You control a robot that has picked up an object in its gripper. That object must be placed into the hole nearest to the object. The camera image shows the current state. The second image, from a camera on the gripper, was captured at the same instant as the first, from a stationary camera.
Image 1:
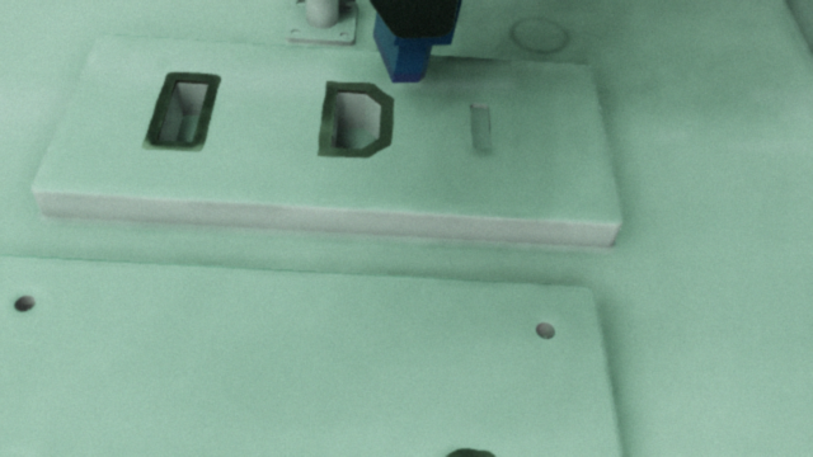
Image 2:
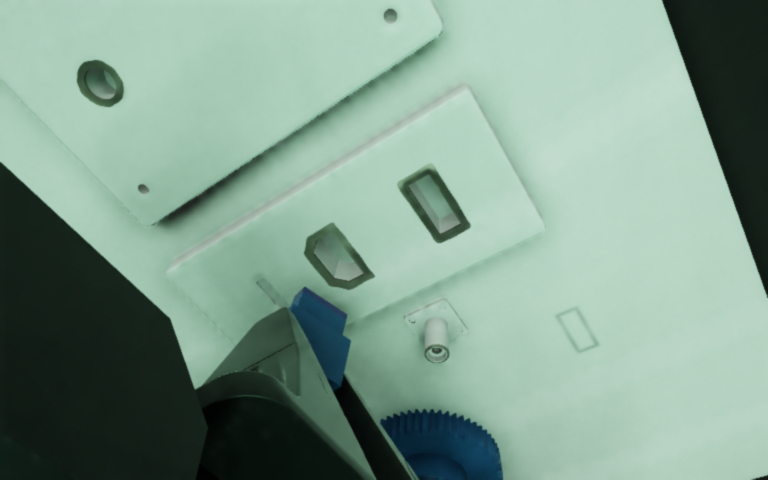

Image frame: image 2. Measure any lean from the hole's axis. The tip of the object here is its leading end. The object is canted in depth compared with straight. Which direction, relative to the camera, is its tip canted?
Toward the camera
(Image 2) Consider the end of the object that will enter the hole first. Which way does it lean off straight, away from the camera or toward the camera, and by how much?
Toward the camera, 7°
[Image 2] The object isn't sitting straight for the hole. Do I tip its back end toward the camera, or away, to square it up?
Toward
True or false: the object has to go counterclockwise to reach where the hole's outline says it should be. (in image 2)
False.
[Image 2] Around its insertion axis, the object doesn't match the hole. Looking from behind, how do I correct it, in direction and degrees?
Clockwise by 18°
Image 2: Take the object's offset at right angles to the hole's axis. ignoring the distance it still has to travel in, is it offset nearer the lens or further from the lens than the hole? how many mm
further from the lens, 10 mm
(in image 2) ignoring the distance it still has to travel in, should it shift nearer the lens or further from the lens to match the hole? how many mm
nearer the lens, 10 mm
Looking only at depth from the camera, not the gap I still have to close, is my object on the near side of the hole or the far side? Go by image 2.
It's on the far side.
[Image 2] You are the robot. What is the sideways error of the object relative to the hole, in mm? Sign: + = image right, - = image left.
-1 mm
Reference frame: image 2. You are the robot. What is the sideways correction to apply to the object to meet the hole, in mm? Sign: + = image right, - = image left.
+1 mm
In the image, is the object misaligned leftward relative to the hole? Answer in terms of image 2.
Yes
